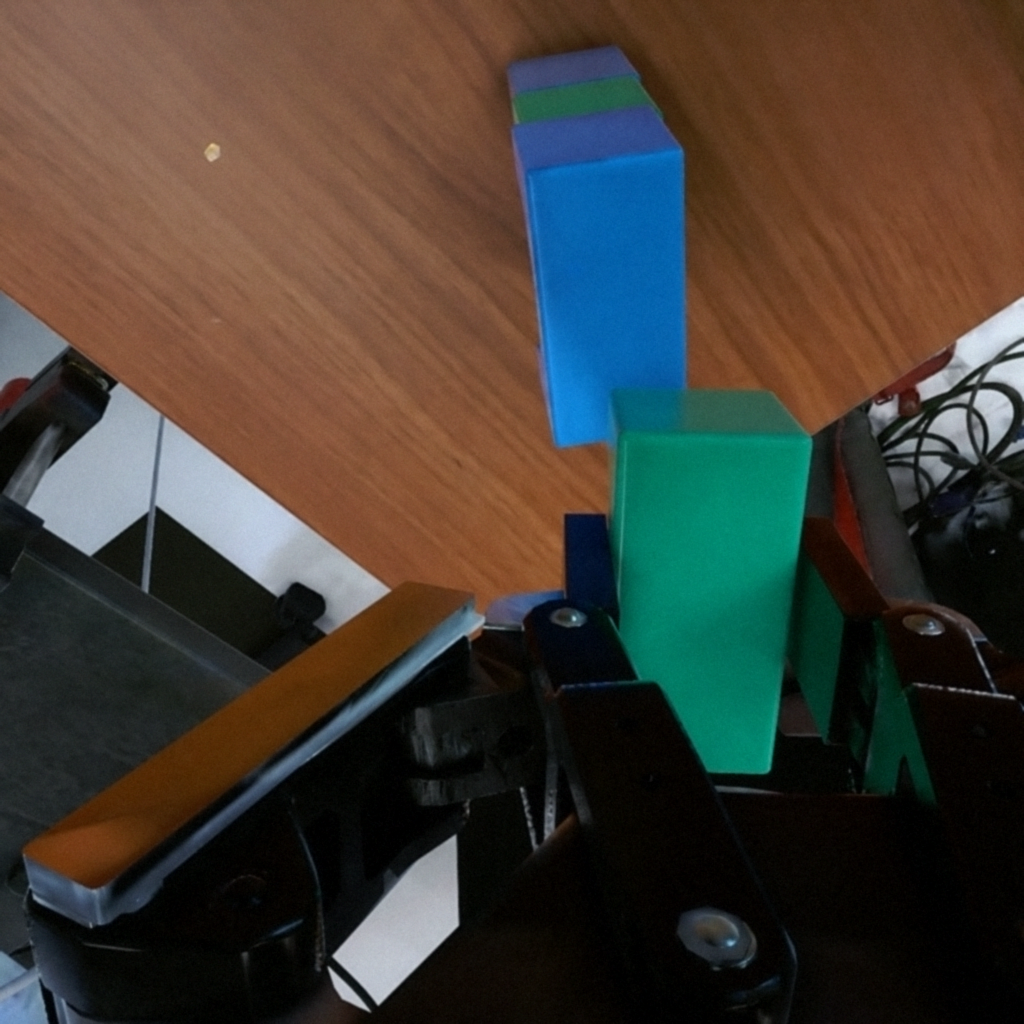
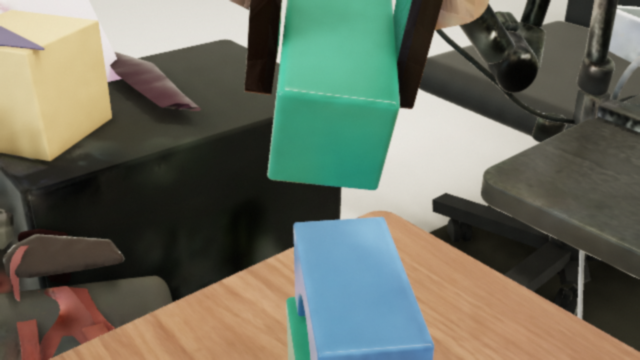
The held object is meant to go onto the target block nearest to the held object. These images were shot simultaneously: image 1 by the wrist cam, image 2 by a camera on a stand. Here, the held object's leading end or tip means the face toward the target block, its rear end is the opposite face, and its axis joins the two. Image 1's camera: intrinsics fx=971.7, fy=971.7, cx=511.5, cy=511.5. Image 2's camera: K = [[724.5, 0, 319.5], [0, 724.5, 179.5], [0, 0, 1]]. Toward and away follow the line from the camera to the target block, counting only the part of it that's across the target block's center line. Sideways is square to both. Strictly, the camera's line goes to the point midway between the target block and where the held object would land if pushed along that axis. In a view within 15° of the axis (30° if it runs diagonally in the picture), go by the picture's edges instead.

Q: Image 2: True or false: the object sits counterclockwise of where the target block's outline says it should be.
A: False.
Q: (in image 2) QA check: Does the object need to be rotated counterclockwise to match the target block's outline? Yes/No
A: Yes
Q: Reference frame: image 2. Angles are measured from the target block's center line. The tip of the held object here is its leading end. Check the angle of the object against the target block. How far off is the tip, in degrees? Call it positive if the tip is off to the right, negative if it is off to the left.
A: -7°
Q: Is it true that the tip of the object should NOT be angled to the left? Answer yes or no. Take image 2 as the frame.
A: yes
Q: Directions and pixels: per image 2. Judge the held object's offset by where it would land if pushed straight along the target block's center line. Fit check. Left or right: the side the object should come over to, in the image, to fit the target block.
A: Right
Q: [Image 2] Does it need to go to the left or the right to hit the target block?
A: right
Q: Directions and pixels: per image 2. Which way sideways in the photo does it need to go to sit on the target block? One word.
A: right
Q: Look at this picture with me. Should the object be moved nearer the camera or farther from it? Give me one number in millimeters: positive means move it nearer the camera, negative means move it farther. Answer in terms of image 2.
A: +29 mm
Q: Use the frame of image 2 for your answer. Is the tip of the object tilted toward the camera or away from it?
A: away
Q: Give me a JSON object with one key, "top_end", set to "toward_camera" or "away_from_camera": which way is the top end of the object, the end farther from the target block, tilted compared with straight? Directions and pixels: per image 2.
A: {"top_end": "toward_camera"}
